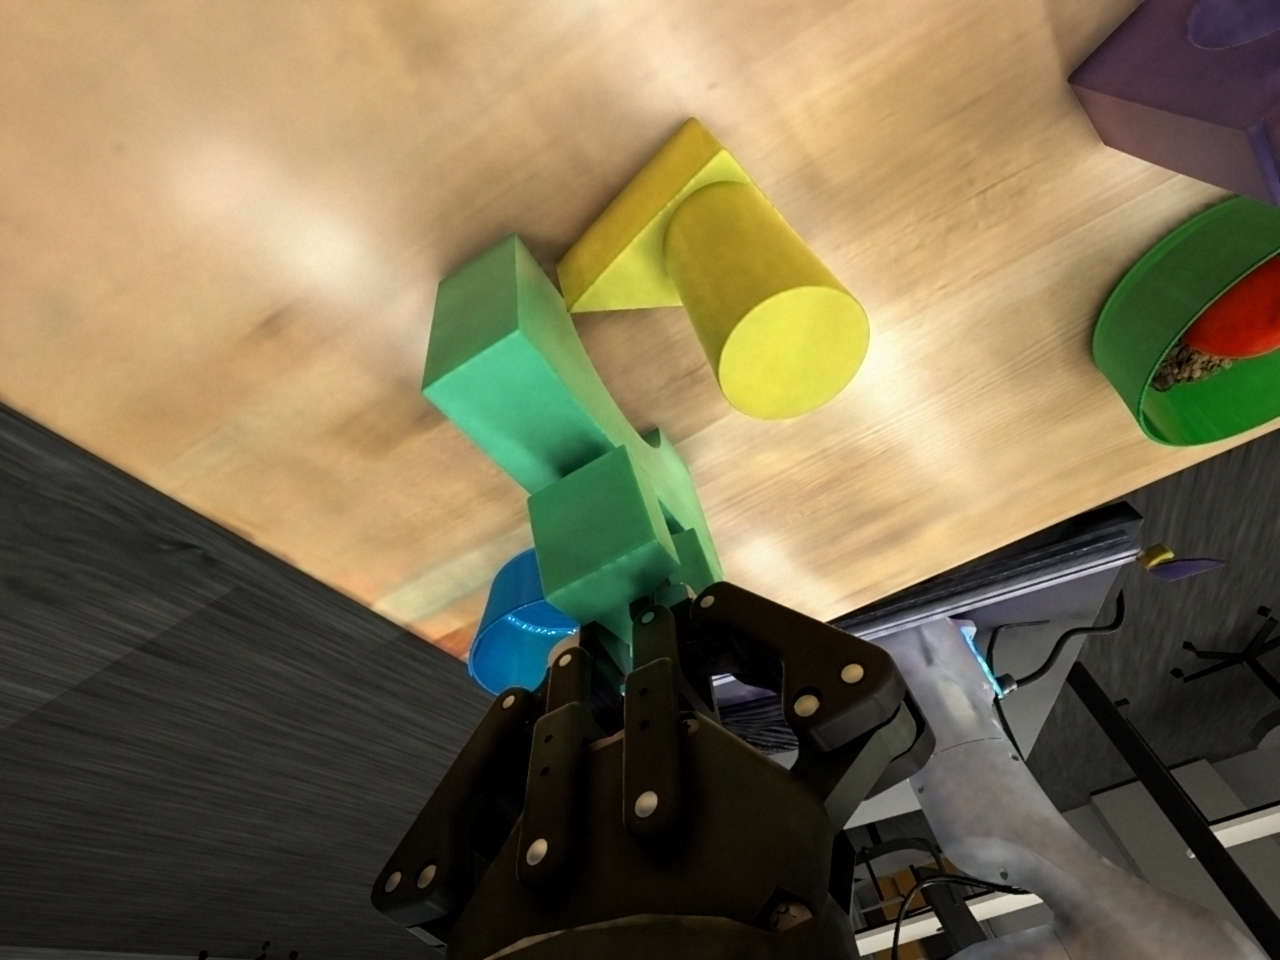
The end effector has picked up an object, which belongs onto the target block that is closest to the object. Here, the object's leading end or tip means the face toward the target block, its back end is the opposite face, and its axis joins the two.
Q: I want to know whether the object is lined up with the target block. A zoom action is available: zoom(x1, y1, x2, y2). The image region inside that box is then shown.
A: zoom(220, 220, 800, 800)
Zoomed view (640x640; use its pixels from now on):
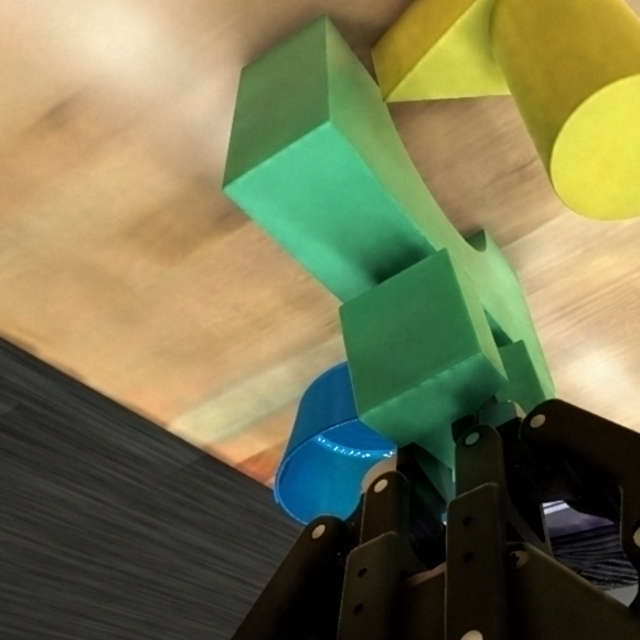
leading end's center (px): [449, 337]
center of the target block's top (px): [423, 314]
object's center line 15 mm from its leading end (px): [460, 374]
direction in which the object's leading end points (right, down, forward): [-0.25, -0.72, 0.65]
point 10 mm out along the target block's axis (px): [427, 335]
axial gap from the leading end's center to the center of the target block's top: 12.5 mm
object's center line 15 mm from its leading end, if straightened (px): [456, 372]
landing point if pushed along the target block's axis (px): [443, 310]
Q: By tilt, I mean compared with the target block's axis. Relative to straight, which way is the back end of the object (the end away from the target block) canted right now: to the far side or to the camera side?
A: Far side
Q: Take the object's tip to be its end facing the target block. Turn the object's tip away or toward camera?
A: away
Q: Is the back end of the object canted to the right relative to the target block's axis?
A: yes
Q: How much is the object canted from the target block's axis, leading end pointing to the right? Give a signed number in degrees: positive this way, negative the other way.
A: -4
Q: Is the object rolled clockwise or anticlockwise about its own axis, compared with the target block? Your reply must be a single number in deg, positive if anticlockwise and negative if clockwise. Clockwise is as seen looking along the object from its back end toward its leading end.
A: -1
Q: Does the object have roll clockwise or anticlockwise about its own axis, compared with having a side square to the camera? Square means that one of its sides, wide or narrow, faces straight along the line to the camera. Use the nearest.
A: anticlockwise
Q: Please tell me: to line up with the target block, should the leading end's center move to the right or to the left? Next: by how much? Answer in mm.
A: 7.1 mm left
